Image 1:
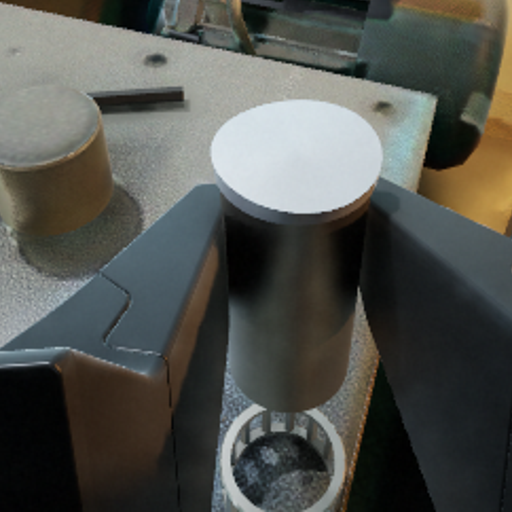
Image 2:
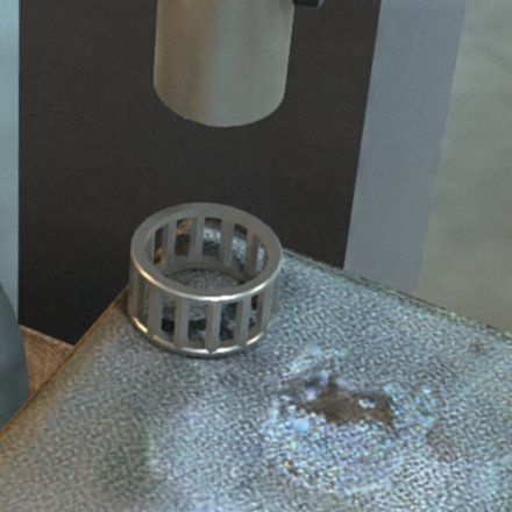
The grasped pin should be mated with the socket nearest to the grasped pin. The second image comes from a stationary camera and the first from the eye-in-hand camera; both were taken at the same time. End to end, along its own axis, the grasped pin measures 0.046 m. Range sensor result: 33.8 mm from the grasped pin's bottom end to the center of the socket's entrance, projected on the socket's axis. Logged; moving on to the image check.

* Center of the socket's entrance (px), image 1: (282, 457)
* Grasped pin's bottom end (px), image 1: (288, 358)
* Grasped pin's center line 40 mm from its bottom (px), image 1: (295, 181)
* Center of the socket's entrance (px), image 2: (207, 248)
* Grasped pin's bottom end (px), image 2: (219, 86)
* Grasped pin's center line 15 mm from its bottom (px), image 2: (226, 7)
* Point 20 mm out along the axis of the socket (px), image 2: (215, 150)
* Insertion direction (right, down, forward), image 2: [-0.14, 0.74, 0.66]
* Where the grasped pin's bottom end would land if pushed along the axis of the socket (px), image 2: (205, 257)
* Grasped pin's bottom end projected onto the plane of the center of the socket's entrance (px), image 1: (282, 446)
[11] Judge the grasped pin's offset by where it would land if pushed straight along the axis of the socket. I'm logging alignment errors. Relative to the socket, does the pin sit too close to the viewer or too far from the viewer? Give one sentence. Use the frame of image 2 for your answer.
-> It sits too close to the viewer.
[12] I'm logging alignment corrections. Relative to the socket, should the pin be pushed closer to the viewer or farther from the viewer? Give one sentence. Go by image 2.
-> It should be pushed farther from the viewer.
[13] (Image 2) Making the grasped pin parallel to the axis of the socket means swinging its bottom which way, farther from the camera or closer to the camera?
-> Closer
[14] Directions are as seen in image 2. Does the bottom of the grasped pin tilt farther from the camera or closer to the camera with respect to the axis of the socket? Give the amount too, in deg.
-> Farther, 4 degrees
